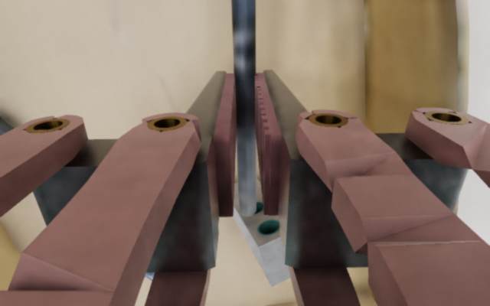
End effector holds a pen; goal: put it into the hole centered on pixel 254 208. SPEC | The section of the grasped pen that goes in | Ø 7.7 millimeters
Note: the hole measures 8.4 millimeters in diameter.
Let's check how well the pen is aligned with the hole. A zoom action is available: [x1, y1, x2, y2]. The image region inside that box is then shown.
[190, 140, 310, 260]
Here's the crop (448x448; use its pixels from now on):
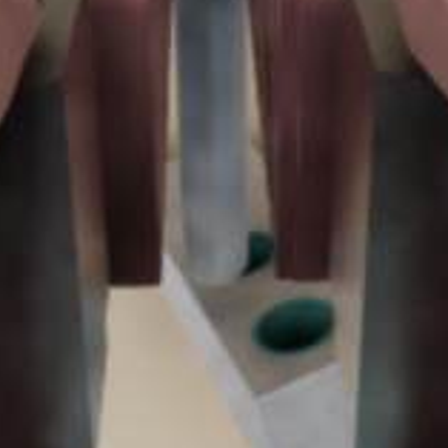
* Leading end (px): [215, 268]
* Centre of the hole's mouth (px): [242, 254]
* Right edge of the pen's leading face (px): [247, 264]
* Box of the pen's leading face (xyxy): [182, 249, 248, 289]
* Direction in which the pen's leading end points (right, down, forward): [0.02, 0.90, 0.44]
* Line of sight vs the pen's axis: 53°
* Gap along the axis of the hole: 3.3 mm
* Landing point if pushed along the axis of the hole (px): [222, 291]
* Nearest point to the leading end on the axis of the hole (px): [235, 232]
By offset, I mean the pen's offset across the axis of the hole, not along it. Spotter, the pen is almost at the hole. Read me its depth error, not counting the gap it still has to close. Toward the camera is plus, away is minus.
+6.4 mm
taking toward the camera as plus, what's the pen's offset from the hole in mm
+6.4 mm
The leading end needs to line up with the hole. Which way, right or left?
Right
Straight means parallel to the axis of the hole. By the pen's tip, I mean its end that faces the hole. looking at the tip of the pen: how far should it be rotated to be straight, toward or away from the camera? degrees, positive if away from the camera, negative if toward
-6°
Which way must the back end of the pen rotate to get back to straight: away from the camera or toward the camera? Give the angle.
Away from the camera, 6°
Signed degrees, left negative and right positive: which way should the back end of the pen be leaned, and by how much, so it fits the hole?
-14°
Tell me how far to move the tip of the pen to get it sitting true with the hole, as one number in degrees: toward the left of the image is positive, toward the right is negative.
-14°
